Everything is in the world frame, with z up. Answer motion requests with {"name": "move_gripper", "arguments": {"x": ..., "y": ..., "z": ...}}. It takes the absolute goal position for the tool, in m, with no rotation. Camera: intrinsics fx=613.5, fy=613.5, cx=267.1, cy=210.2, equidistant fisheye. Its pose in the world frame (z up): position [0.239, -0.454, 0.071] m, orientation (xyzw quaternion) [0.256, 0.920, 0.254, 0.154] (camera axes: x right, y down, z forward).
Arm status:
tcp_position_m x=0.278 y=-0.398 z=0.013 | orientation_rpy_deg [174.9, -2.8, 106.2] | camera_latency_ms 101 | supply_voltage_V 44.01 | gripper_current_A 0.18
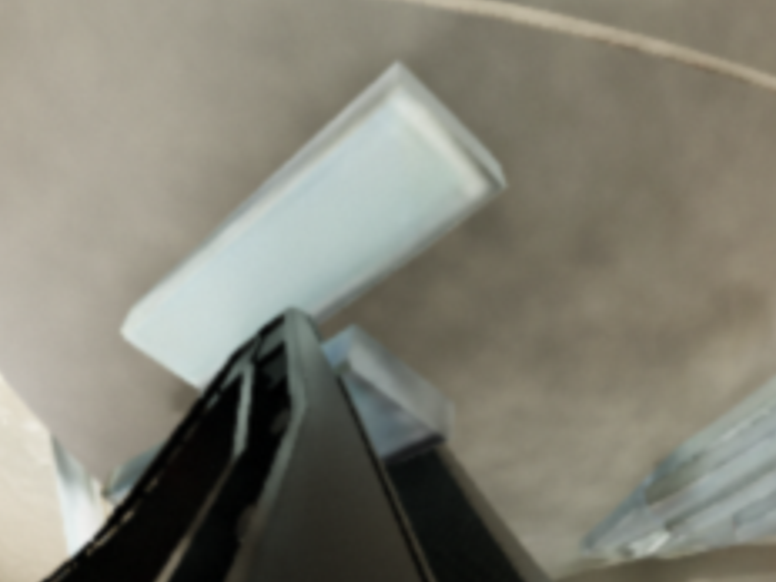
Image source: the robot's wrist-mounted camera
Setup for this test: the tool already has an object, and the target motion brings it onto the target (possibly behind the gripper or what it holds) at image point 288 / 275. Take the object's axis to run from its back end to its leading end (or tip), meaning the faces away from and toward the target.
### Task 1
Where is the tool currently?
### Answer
x=0.278 y=-0.398 z=0.013
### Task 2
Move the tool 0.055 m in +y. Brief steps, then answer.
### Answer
Now at x=0.278 y=-0.398 z=0.013
Move by x=0.000 y=0.055 z=0.000
x: 0.278 + 0.000 = 0.278
y: -0.398 + 0.055 = -0.343
z: 0.013 + 0.000 = 0.013
So: {"name": "move_gripper", "arguments": {"x": 0.278, "y": -0.343, "z": 0.013}}
